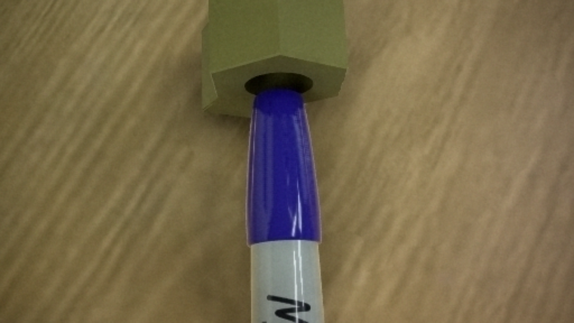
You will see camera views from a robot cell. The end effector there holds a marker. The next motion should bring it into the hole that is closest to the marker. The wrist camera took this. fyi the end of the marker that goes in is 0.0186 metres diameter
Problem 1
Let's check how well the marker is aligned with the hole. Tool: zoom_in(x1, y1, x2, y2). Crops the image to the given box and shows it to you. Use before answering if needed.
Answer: zoom_in(130, 43, 410, 323)
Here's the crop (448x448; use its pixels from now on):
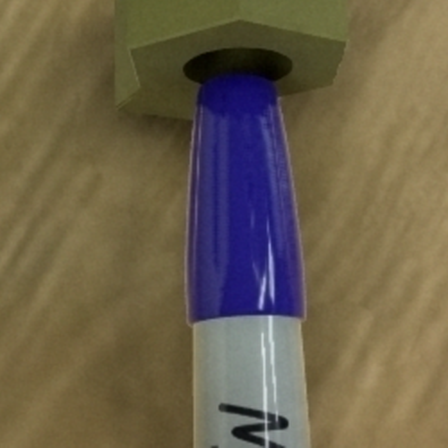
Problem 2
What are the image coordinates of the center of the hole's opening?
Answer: (238, 68)
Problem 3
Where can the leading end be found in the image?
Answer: (237, 90)
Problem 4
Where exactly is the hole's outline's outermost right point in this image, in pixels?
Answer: (293, 66)
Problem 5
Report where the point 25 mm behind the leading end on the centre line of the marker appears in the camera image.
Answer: (242, 216)
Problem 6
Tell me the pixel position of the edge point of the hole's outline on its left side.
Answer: (182, 71)
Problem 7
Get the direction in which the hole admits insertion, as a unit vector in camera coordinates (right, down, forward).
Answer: [-0.05, -0.97, 0.22]
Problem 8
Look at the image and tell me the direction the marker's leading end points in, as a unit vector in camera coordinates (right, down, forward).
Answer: [-0.04, -0.96, 0.28]
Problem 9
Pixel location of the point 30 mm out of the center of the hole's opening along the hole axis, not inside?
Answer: (245, 226)
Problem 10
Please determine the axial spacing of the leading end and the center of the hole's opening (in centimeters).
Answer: 0.28
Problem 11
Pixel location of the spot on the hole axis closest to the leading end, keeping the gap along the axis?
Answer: (238, 82)
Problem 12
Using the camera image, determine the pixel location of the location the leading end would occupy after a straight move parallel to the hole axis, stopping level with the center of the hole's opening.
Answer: (236, 76)
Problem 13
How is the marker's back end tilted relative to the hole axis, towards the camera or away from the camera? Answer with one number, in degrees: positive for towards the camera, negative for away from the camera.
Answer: 3
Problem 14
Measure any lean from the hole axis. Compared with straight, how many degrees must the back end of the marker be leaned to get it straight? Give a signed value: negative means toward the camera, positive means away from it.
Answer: +3°
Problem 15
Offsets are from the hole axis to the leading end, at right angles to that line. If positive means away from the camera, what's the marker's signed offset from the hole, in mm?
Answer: +4.2 mm
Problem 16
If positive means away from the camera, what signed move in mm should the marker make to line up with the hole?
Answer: -4.2 mm
